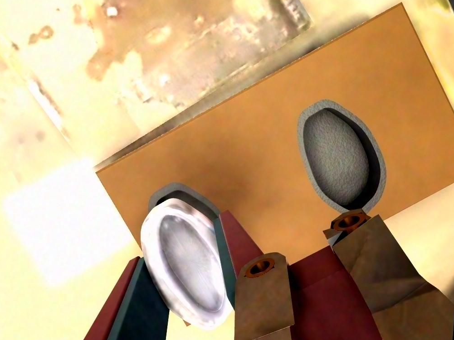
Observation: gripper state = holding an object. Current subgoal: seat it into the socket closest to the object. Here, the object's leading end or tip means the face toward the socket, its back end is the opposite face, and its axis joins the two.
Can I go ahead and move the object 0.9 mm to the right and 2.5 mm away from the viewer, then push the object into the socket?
Yes. It's already straight, so go ahead.
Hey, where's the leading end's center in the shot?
(191, 254)
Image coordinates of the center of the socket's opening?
(194, 240)
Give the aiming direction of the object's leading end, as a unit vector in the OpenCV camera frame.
[-0.02, -0.06, 1.00]
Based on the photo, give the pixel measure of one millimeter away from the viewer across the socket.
2.1
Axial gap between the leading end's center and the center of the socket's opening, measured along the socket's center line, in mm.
22.7 mm
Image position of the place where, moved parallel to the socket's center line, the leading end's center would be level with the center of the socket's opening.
(192, 235)
